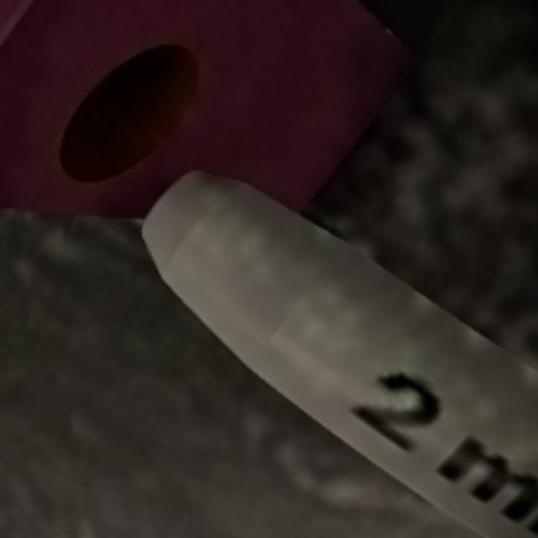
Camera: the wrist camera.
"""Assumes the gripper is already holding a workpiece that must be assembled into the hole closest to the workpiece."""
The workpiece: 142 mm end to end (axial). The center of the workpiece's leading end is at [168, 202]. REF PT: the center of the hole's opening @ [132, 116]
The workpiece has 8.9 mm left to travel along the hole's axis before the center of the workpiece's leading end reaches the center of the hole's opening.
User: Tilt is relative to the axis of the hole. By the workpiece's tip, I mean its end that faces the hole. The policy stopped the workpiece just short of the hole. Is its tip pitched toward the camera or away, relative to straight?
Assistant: Its tip is pitched toward the camera.
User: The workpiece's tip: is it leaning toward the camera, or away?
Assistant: toward
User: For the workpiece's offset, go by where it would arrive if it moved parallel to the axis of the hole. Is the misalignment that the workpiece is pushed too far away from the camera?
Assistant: Yes
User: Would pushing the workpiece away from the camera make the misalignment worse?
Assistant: Yes
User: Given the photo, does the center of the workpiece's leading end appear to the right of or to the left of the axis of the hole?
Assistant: Left
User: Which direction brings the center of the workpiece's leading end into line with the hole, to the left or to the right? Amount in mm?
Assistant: Right, 4 mm
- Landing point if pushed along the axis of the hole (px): [124, 156]
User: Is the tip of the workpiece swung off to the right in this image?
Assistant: No.
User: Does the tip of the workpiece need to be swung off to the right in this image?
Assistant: Yes.
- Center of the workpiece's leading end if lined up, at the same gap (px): [179, 163]
